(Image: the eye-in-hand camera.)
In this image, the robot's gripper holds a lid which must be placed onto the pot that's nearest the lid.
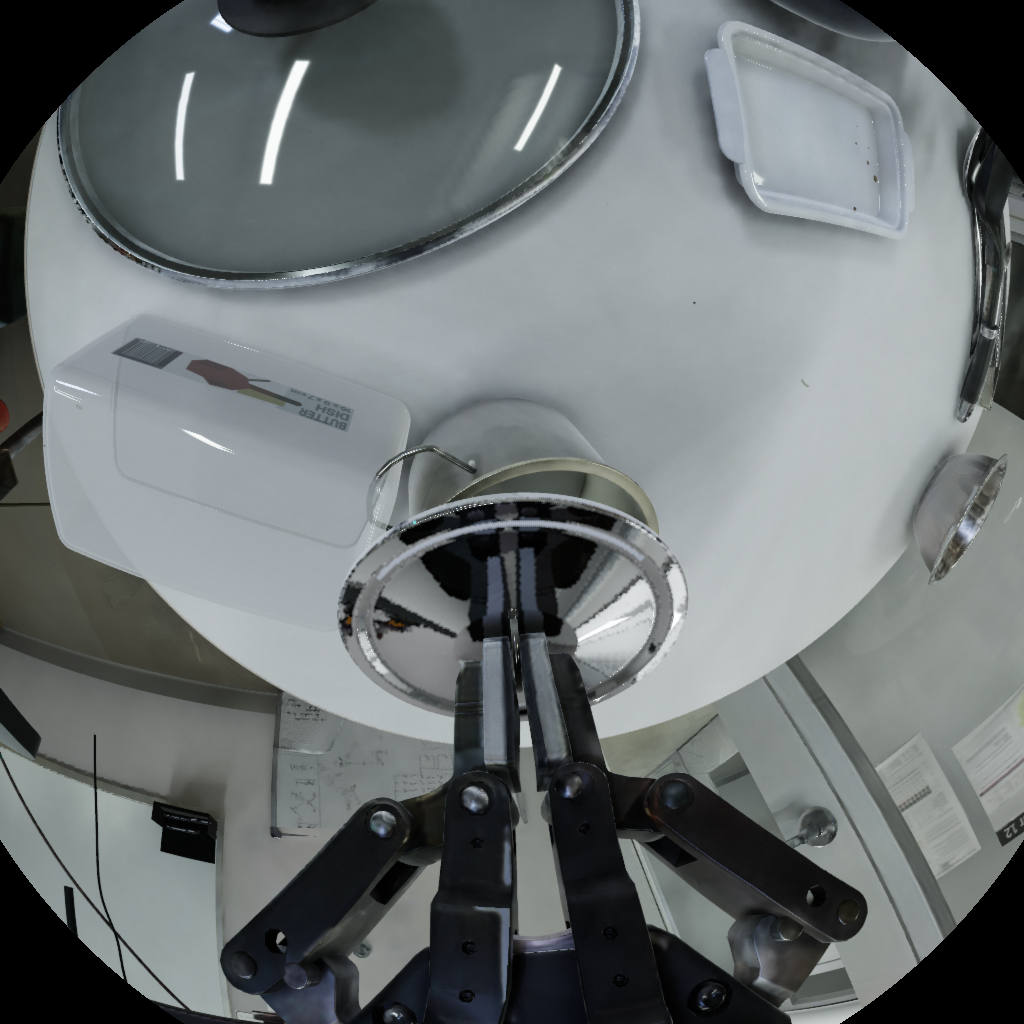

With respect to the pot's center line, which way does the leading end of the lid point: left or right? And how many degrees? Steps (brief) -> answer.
Leading end at [515, 638]
10 mm back along its center line: [517, 667]
If it were straight, that would be at [523, 666]
The difference has a component of 6.1 px left
At about 3.7 px/mm, that's 6.1 / 3.7 = 1.6 mm
Its rear end leans asin(1.6 / 10) = 9° that way, so its leading end points right
Answer: 9 degrees right
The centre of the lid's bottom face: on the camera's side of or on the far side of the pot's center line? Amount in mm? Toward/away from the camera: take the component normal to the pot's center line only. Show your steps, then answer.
Leading end at [515, 638], pot at [538, 579]
Gap along the axis ≈ 32.5 mm
Pushed straight on, it lands at [493, 564]
Its miss has a component of 29.5 px towards the camera
Scale that way ≈ 1.99 px/mm
Offset = 29.5 / 1.99 = 14.8 mm
Answer: 14.8 mm to the camera's side
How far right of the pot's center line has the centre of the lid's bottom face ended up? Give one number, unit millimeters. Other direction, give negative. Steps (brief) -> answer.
Leading end at [515, 638], pot at [538, 579]
Gap along the axis ≈ 32.5 mm
Pushed straight on, it lands at [493, 564]
Its miss has a component of 37.9 px left
Scale that way ≈ 2.85 px/mm
Offset = 37.9 / 2.85 = 13.3 mm
Answer: -13.3
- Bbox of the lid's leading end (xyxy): [339, 490, 685, 715]
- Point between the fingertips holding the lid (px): [516, 654]
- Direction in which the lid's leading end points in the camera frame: [-0.06, -0.59, 0.81]
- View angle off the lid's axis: 53 degrees
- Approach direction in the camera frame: [-0.22, -0.57, 0.79]
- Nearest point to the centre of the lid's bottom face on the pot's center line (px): [566, 650]
